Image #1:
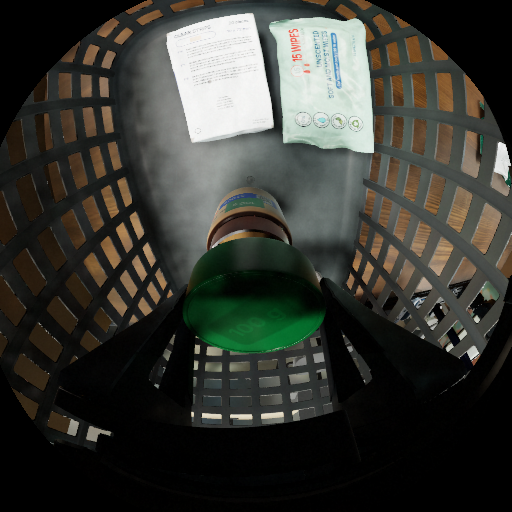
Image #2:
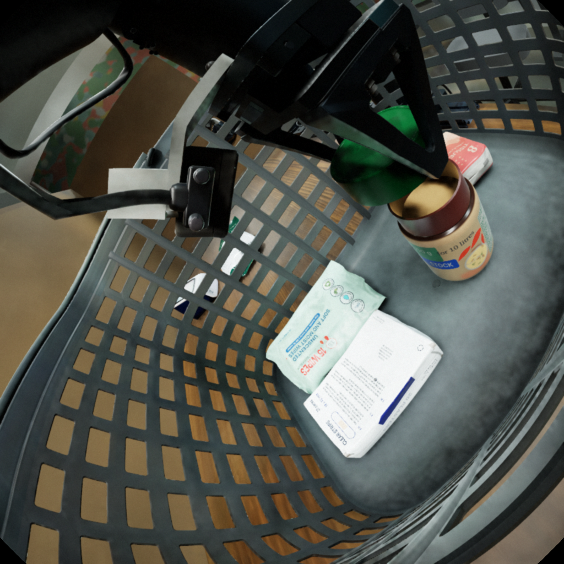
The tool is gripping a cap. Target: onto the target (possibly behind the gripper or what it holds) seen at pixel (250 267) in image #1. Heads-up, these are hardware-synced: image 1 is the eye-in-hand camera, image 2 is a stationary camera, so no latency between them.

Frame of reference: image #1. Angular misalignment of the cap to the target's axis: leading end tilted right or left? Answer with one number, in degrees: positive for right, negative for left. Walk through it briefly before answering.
Leading end at [253, 291]
20 mm back along its center line: [254, 323]
If it were straight, that would be at [255, 323]
The difference has a component of 0.8 px left
At about 2.19 px/mm, that's 0.8 / 2.19 = 0.4 mm
Its rear end leans asin(0.4 / 20) = 1° that way, so its leading end points right
Answer: +1

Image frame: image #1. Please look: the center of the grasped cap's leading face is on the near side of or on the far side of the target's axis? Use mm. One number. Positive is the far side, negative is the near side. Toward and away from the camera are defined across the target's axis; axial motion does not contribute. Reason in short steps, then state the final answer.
Image #1: leading end at [253, 291], target at [250, 267]
Image #2: leading end at [391, 163], target at [422, 185]
Let g be the gap along the axis, d the offset away from image #1's camera, and s the offset to the right in image #1
s ≈ 1.3 mm
In image #1 it looks 12.7 mm out along the axis: 0.65 g + 0.76 d - 0.01 s = 12.7
In image #2 it looks -7.8 mm across the axis (right is positive): 0.83 d - 0.55 s = -7.8
Solving: g = 29.5 mm, d = -8.5 mm
Answer: -8.5

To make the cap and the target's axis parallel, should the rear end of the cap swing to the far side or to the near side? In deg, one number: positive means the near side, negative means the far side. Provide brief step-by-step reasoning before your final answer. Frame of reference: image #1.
If it were straight, the cap would be seen about 47° from end-on
It's seen about 47° from end-on
Its rear end leans 47 - 47 = 0°
Answer: 0
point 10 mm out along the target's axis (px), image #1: [250, 278]
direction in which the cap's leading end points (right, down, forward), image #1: [-0.03, -0.60, 0.80]
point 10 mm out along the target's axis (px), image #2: [415, 175]
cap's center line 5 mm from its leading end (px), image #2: [387, 158]
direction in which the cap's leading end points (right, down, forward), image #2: [0.74, 0.44, 0.51]
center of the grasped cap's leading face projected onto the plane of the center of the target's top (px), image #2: [414, 194]
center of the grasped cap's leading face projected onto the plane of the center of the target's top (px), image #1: [252, 257]
